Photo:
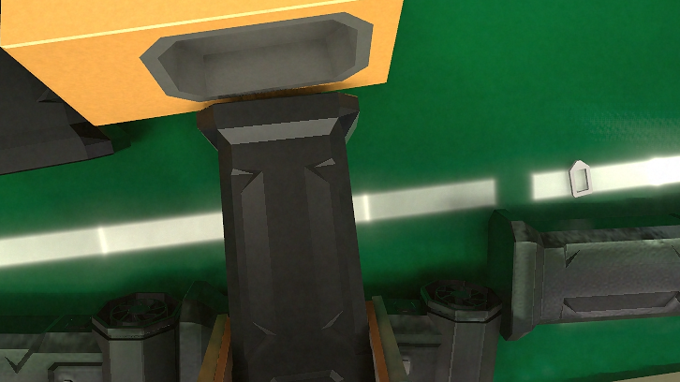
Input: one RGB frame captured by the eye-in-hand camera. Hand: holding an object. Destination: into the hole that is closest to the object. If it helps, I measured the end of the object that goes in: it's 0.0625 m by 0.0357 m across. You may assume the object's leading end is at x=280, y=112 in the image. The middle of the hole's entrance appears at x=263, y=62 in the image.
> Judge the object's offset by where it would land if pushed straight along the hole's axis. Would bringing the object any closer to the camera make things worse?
No

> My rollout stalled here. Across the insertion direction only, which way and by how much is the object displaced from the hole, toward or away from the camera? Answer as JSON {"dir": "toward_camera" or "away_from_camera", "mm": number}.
{"dir": "away_from_camera", "mm": 33.2}

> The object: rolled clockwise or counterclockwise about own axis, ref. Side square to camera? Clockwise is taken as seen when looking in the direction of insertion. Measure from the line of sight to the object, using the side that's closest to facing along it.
Counterclockwise

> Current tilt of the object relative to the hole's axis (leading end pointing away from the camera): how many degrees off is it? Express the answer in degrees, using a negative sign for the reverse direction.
-6

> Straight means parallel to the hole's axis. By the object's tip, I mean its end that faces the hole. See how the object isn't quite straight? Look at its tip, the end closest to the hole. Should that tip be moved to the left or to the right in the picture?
Left

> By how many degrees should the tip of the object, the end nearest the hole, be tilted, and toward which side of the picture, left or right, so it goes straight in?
3° to the left

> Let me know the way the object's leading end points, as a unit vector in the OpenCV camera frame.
[-0.12, -0.97, 0.19]

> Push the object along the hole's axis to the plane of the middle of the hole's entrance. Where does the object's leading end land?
x=278, y=103

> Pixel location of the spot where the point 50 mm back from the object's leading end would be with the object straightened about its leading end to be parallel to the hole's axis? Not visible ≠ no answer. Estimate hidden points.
x=297, y=231
